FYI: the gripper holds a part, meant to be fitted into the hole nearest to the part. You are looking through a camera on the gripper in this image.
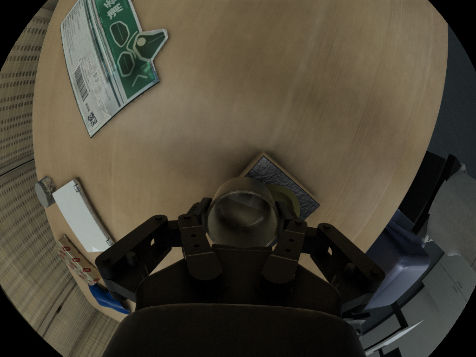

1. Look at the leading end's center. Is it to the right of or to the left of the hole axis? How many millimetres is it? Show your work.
Leading end at (243, 205), hole at (268, 213)
Gap along the axis ≈ 20.2 mm
Pushed straight in, it lands at (243, 194)
Its miss has a component of 23.3 px to the left
Scale that way ≈ 0.94 px/mm
Offset = 23.3 / 0.94 = 24.8 mm
=> Left, 24.8 mm

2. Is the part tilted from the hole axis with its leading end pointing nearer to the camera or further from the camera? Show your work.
If it were straight, the part would be seen about 31° from end-on
It's seen about 24° from end-on
Its back end leans 31 - 24 = 7° nearer to the camera, so its leading end points further from the camera
=> Further

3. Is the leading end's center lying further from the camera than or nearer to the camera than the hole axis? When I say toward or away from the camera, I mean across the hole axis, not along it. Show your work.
Leading end at (243, 205), hole at (268, 213)
Gap along the axis ≈ 20.2 mm
Pushed straight in, it lands at (243, 194)
Its miss has a component of 20.8 px nearer to the camera
Scale that way ≈ 0.8 px/mm
Offset = 20.8 / 0.8 = 26.0 mm
=> Nearer

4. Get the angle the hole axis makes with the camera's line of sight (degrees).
35 degrees

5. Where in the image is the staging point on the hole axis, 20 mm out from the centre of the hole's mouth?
(270, 224)

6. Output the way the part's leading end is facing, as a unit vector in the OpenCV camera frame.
[0.04, -0.26, 0.96]

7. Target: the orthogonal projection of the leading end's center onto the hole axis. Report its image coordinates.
(270, 224)
